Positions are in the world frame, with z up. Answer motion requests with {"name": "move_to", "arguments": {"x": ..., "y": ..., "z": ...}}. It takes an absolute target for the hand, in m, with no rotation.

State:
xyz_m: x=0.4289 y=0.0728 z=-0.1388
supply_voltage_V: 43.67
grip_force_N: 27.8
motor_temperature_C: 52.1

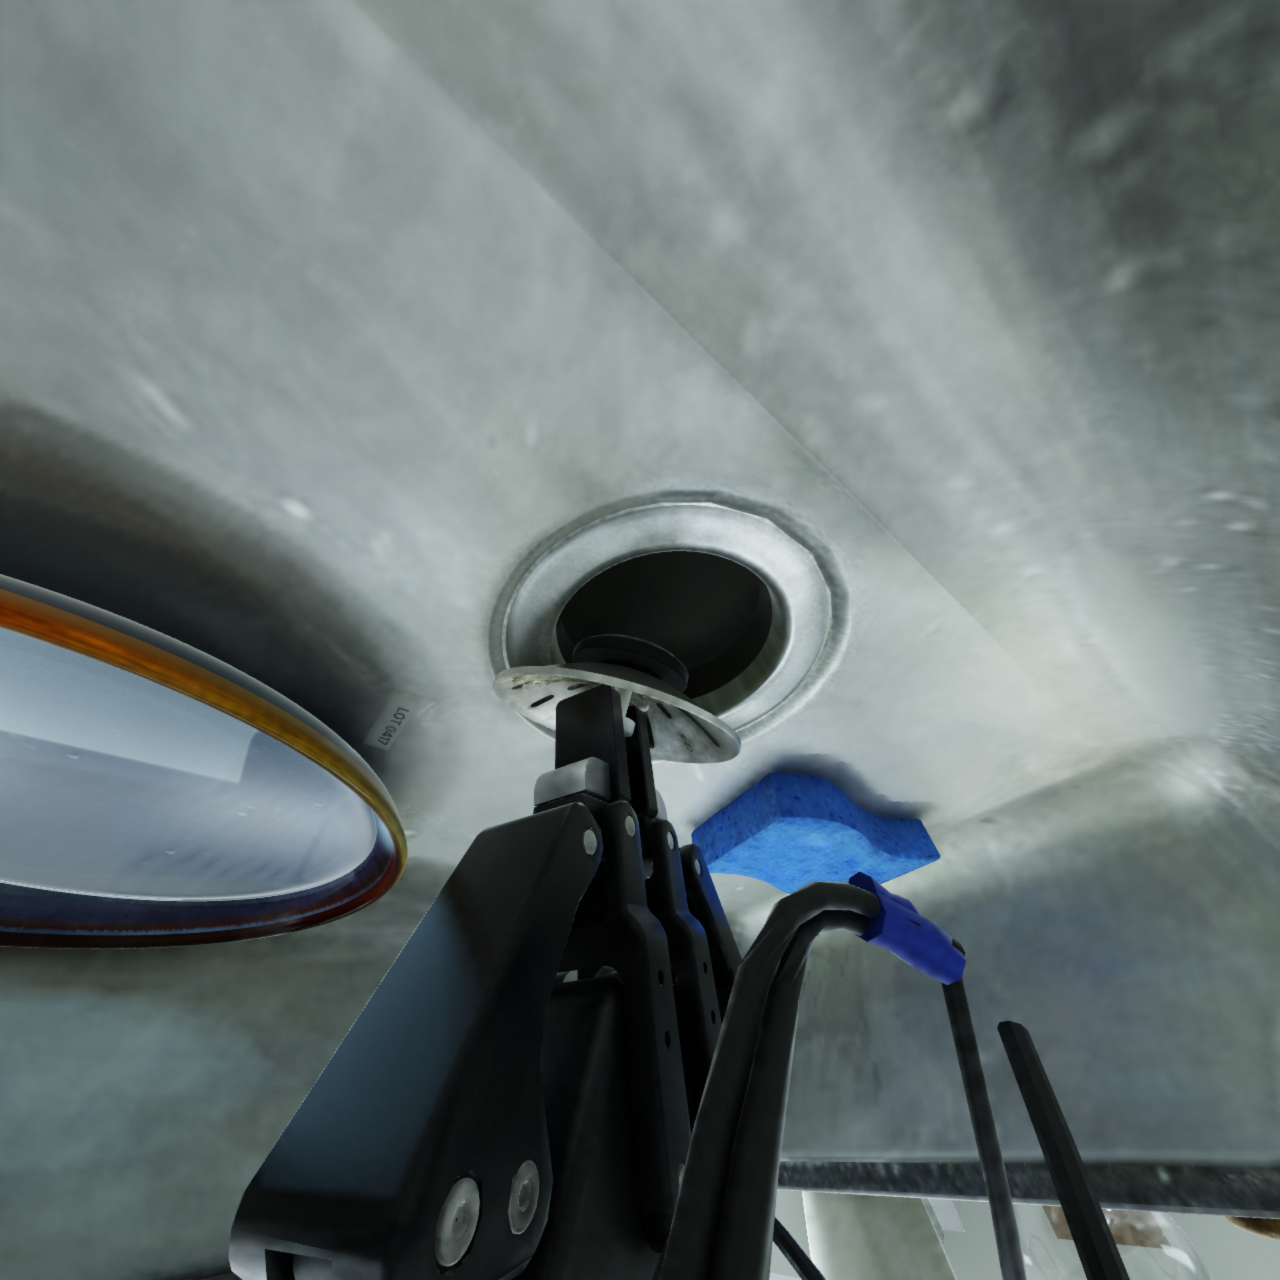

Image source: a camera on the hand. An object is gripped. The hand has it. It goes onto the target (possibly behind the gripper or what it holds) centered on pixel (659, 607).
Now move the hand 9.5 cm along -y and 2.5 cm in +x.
{"name": "move_to", "arguments": {"x": 0.4539, "y": -0.0222, "z": -0.1388}}
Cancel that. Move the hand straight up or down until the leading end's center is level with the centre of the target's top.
{"name": "move_to", "arguments": {"x": 0.4289, "y": 0.0728, "z": -0.1692}}
